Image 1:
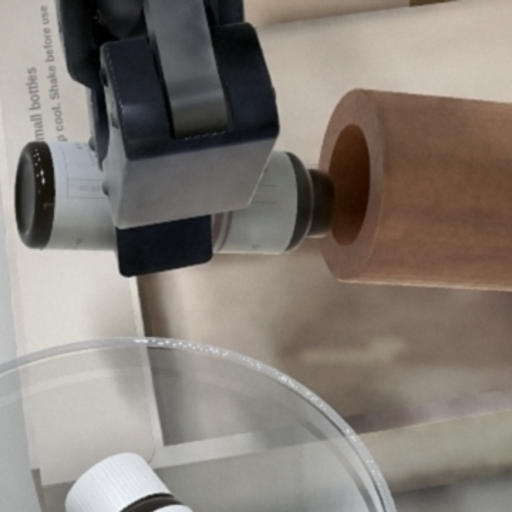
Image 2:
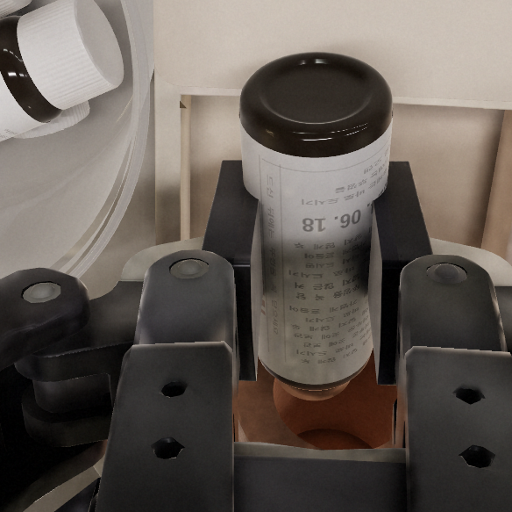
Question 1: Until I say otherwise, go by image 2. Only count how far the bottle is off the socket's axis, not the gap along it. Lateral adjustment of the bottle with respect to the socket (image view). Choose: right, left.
Right
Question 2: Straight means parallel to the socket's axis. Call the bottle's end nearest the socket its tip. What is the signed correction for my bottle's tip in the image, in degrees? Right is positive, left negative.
-3°
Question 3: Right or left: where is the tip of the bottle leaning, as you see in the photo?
right
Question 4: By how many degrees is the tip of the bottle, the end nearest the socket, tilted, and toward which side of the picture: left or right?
3° to the right
